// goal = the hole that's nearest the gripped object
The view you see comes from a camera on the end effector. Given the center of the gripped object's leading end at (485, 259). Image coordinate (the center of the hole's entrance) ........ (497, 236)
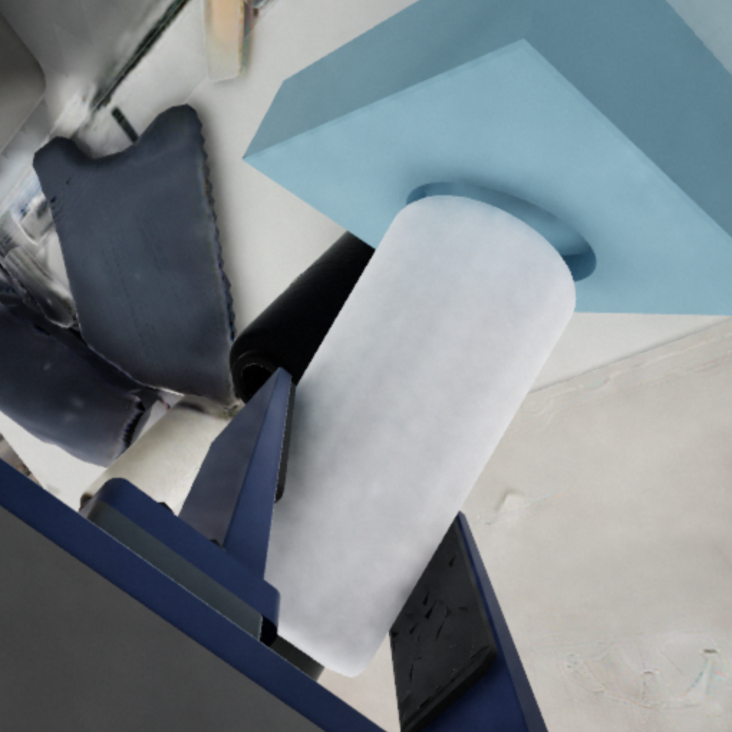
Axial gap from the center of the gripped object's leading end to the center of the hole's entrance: 10.2 mm
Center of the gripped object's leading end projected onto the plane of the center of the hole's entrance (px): (498, 228)
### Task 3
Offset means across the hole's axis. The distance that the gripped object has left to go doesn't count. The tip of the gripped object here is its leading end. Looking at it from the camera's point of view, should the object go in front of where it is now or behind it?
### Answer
behind
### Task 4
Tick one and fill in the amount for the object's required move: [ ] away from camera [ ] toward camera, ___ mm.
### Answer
Away from camera, 5.4 mm
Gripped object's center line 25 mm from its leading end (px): (445, 328)
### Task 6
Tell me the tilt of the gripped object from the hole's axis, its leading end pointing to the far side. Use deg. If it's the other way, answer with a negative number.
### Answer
12
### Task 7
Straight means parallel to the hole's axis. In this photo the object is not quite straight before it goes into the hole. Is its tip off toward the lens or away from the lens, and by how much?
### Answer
Away from the lens, 12°
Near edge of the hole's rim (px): (514, 195)
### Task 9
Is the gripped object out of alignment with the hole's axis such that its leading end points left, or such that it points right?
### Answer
Right
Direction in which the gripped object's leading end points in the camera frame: [0.51, -0.75, 0.43]
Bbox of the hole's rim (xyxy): [406, 181, 596, 283]
